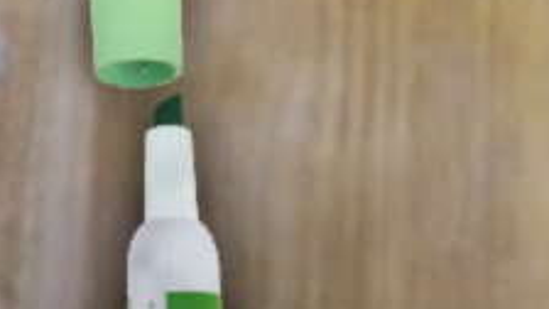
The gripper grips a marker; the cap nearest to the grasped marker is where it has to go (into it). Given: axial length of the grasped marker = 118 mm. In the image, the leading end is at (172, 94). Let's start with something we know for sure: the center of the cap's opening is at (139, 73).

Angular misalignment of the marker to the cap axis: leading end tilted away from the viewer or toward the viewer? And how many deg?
0 degrees
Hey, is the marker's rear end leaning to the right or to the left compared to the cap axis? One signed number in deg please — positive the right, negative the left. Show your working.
Leading end at (172, 94)
30 mm back along its center line: (177, 261)
If it were straight, that would be at (180, 261)
The difference has a component of 2.5 px to the left
At about 5.7 px/mm, that's 2.5 / 5.7 = 0.4 mm
Its rear end leans asin(0.4 / 30) = 1° that way, so its leading end points to the right
Answer: -1
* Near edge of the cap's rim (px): (137, 59)
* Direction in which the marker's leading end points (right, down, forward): [-0.03, -0.99, 0.10]
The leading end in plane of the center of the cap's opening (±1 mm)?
No
